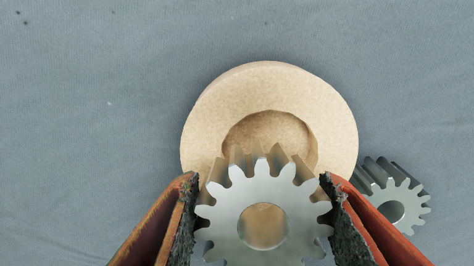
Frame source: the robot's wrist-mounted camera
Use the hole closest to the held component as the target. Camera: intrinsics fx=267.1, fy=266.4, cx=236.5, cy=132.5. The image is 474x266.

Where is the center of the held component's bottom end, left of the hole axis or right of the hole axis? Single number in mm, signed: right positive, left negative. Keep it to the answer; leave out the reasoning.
-7.8
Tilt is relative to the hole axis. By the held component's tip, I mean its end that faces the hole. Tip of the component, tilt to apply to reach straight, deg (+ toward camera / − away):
9.9°
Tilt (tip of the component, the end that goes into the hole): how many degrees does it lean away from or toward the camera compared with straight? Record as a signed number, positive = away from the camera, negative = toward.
9.9°
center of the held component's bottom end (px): [257, 192]
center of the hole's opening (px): [269, 157]
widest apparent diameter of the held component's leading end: 109 px
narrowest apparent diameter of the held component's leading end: 102 px
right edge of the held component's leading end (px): [312, 181]
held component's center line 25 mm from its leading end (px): [263, 226]
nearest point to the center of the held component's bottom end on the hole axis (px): [277, 188]
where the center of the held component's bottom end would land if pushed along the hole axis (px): [253, 160]
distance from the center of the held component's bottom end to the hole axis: 7.9 mm
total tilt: 10.0°
